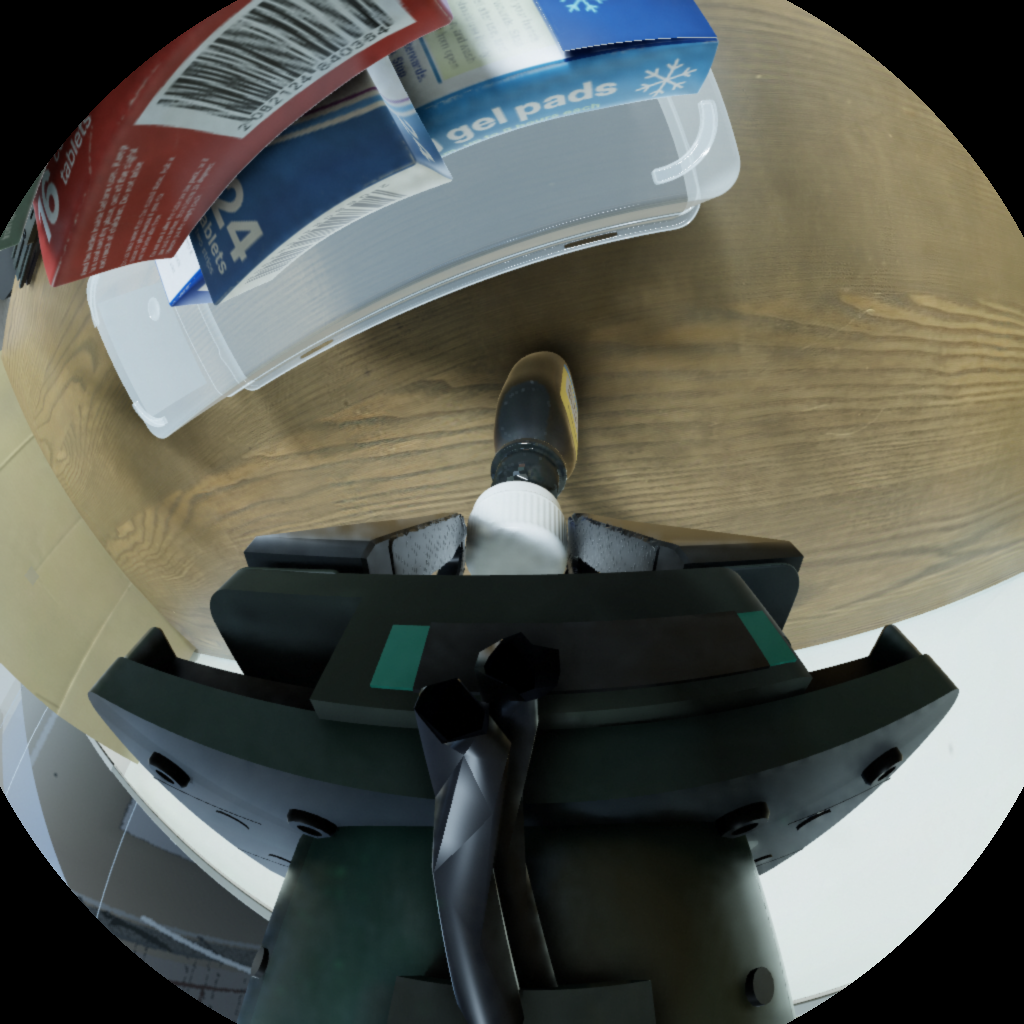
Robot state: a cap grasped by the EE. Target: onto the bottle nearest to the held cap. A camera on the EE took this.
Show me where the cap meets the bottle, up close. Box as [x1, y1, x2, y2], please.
[460, 420, 610, 570]
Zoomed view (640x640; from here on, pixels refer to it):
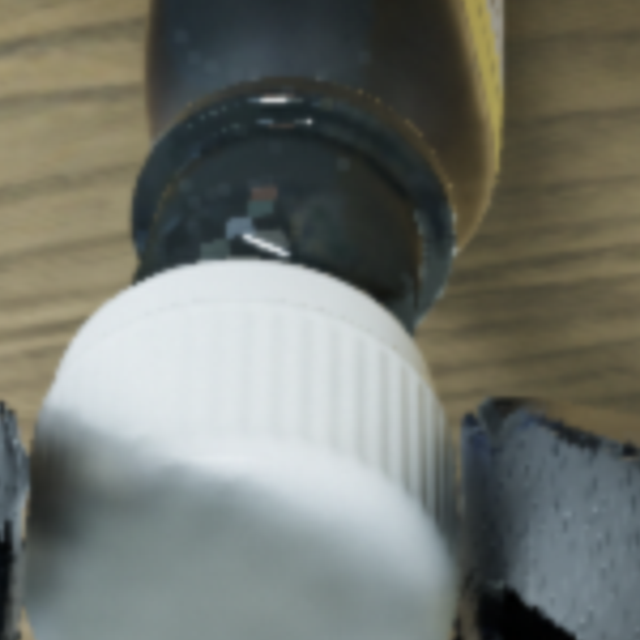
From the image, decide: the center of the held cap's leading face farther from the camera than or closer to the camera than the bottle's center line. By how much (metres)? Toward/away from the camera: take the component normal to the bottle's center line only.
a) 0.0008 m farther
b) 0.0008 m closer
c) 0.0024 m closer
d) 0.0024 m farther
c
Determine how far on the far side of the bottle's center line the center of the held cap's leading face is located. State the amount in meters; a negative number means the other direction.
-0.0024
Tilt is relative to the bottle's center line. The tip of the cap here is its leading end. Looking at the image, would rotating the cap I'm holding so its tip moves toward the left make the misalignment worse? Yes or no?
Yes
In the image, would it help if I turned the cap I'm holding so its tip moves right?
Yes
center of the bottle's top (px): [267, 335]
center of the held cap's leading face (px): [244, 415]
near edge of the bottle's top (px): [295, 215]
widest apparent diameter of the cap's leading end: 382 px
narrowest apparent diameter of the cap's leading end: 296 px
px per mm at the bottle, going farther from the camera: 9.7
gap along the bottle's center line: 0.0134 m
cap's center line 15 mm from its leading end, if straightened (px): [212, 551]
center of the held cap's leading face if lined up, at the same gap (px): [243, 439]
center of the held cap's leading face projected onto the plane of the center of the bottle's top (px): [268, 311]
